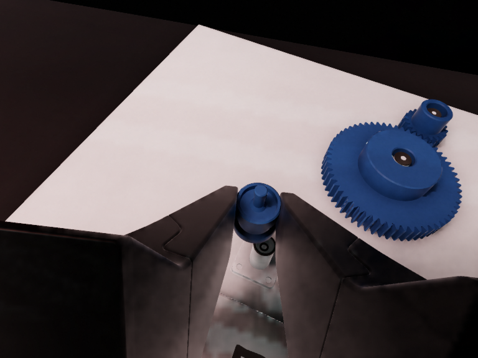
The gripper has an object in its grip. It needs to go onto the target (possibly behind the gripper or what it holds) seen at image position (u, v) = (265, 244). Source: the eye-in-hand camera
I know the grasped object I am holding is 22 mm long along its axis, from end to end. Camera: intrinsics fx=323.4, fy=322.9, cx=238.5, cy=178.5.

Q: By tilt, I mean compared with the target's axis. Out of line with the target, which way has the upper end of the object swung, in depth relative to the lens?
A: Toward the lens
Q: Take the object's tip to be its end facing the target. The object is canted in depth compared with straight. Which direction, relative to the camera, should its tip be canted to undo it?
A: Toward the camera
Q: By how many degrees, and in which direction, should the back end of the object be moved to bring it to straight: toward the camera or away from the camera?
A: 4°, away from the camera
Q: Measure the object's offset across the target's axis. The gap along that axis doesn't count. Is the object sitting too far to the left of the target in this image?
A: Yes
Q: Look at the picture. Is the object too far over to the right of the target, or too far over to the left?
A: left
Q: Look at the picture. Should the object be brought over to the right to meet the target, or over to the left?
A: right
